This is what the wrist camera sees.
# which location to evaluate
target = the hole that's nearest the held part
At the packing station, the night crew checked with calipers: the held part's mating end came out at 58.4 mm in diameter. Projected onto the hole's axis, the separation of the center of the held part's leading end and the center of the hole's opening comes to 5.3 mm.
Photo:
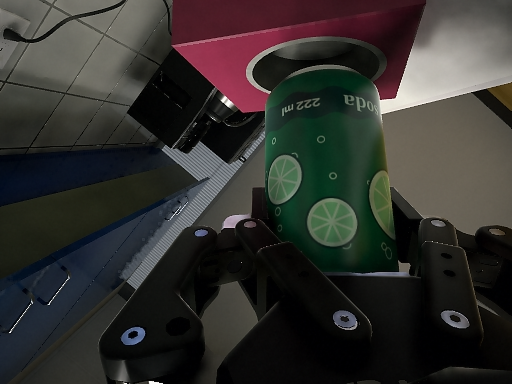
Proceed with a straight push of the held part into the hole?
Not yet. Swing the held part's tail end 2 degrees left and 12 degrees away from the camera, pivoting on its leading end. Move the held part 2.8 mm left and 12.6 mm toward the camera. Then slide it straight in.
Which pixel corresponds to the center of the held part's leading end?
(319, 93)
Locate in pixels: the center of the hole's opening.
(313, 73)
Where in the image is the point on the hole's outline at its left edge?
(253, 78)
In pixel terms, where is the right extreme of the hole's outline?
(378, 69)
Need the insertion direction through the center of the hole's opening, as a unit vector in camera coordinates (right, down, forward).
[0.01, -1.00, 0.08]
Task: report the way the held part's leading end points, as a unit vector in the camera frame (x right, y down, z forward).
[0.01, -0.96, 0.29]
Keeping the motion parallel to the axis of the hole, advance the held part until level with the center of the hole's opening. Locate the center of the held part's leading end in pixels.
(319, 83)
